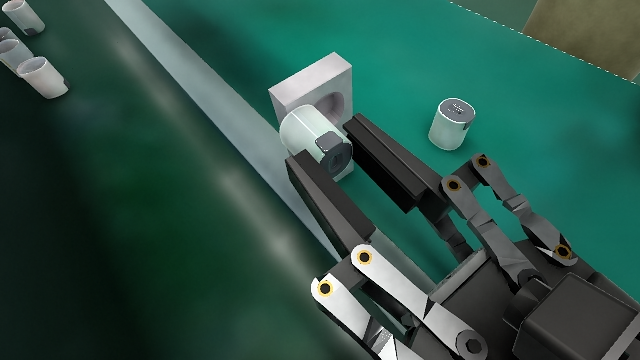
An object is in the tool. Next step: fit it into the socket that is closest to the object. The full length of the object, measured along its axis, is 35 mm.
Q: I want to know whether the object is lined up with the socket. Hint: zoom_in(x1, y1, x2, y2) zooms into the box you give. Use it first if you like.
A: zoom_in(250, 50, 400, 200)
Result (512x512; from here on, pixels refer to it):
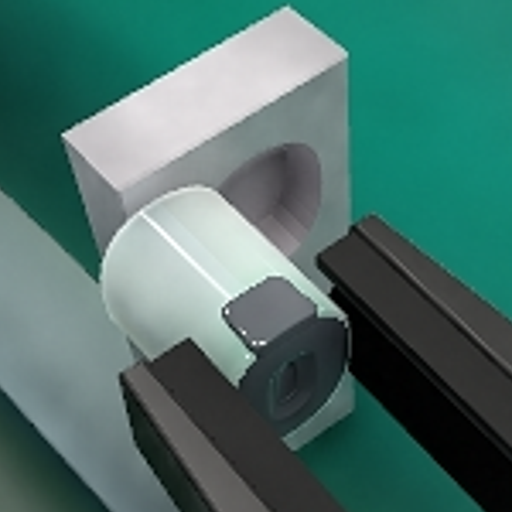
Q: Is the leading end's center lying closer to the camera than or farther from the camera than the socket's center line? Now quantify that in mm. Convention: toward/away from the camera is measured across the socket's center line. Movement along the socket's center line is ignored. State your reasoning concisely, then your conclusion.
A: Leading end at (167, 261), socket at (262, 218)
Gap along the axis ≈ 0.3 mm
Pushed straight in, it lands at (166, 260)
Its miss has a component of 40.4 px closer to the camera
Scale that way ≈ 3.36 px/mm
Offset = 40.4 / 3.36 = 12.0 mm
Answer: 12.0 mm closer
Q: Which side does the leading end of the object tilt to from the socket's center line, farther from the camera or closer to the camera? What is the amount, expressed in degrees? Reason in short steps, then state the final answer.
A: Leading end at (167, 261)
30 mm back along its center line: (272, 366)
If it were straight, that would be at (270, 368)
The difference has a component of 0.3 px farther from the camera
At about 3.07 px/mm, that's 0.3 / 3.07 = 0.1 mm
Its back end leans asin(0.1 / 30) = 0° that way
Answer: 0 deg
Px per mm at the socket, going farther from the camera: 3.2
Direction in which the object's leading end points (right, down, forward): [-0.60, -0.65, 0.47]
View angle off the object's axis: 52 deg
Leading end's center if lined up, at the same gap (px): (263, 219)
